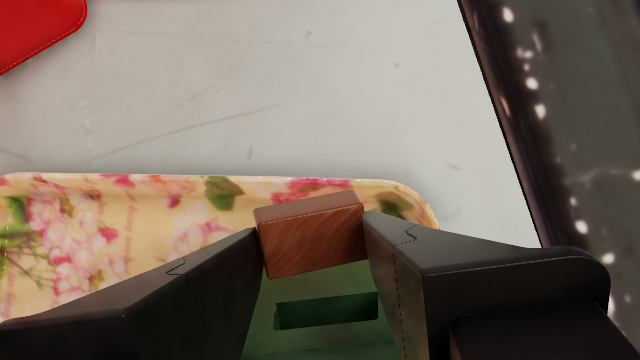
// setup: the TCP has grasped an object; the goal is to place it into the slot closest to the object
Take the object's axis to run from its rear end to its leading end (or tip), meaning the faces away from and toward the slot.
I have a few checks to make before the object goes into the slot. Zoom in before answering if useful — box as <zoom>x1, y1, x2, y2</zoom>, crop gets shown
<zoom>250, 140, 450, 340</zoom>
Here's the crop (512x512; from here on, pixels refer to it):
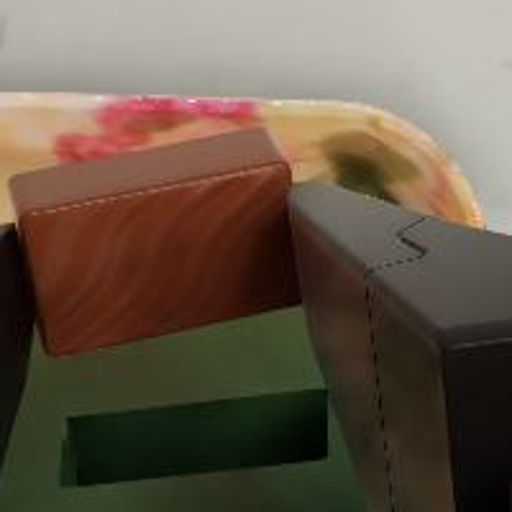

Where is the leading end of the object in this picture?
(173, 320)

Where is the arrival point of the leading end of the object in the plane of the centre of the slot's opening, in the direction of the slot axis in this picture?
(193, 438)

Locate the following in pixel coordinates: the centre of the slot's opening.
(193, 436)

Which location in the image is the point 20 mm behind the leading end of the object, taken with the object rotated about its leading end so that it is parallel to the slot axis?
(148, 176)

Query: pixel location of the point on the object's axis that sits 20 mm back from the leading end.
(147, 171)

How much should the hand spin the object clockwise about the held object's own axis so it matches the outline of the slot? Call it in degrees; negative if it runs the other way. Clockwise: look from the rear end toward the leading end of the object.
12

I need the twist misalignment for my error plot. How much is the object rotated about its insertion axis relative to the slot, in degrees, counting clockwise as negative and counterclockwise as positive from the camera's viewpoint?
12°

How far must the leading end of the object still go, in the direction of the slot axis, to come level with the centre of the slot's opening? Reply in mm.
17.6 mm

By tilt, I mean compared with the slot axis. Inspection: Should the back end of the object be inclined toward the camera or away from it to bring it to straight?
The back end should be inclined 5° toward the camera.

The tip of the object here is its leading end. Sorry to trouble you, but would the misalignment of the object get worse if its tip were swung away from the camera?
No

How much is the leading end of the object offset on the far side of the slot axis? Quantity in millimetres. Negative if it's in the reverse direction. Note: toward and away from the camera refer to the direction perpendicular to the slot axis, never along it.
-0.3

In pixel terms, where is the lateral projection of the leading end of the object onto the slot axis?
(172, 319)

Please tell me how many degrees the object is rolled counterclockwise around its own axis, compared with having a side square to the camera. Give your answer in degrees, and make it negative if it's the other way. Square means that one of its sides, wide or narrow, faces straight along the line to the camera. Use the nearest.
5

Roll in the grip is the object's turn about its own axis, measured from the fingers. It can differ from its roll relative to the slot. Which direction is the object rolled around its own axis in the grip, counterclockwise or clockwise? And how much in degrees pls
Counterclockwise, 12°
